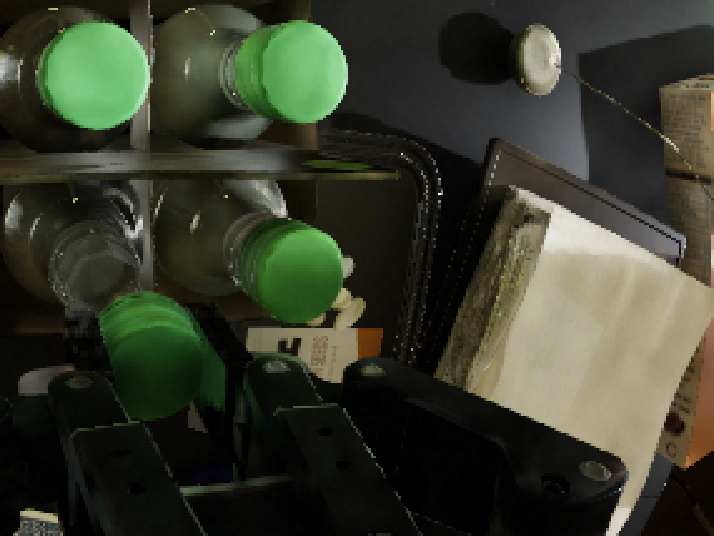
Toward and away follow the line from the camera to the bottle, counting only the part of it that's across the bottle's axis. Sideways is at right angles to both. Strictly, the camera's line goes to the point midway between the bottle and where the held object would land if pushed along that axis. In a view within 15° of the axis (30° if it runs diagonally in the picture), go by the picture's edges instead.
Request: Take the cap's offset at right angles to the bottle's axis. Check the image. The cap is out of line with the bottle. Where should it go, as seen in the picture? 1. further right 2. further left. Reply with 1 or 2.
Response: 2
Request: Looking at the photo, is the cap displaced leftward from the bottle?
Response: No
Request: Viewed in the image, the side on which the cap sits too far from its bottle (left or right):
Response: Right
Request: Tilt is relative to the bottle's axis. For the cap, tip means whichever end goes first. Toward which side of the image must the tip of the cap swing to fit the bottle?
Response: Left
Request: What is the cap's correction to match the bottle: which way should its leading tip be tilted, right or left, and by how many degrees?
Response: Left, 5 degrees
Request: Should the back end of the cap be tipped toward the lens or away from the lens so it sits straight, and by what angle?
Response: Toward the lens, 8°
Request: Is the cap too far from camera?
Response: Yes
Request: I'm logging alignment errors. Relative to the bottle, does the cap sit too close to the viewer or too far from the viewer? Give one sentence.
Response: It sits too far from the viewer.
